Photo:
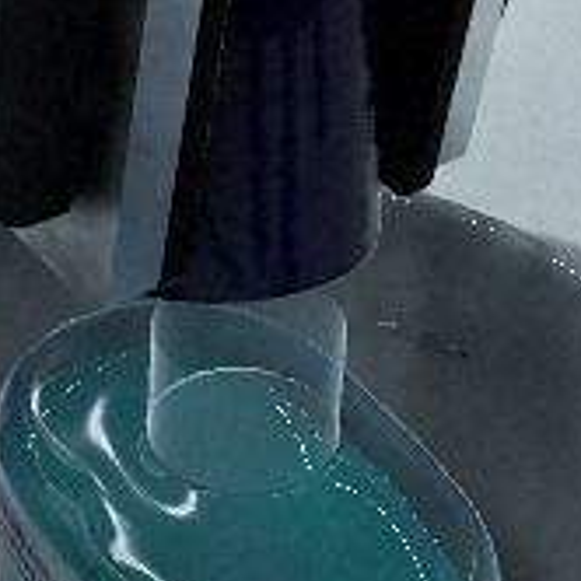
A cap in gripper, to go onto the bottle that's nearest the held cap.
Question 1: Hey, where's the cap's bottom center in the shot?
x=233, y=236
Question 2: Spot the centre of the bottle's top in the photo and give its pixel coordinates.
x=248, y=427
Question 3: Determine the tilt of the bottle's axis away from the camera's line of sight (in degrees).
51
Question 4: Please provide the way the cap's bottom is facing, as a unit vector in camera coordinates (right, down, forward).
[0.03, 0.96, 0.29]
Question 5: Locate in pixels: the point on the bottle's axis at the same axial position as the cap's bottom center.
x=257, y=243
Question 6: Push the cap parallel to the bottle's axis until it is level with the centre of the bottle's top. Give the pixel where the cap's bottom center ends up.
x=225, y=419
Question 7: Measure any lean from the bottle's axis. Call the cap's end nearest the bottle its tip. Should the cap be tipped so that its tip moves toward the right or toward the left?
Its tip should move toward the left.
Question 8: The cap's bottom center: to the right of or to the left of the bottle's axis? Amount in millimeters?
1.9 mm left
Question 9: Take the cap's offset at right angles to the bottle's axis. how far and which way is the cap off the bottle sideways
1.9 mm left
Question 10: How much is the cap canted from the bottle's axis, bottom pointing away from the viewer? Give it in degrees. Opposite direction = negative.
-7
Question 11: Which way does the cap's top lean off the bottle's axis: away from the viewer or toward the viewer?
Away
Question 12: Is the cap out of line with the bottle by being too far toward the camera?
No
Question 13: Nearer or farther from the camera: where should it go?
nearer
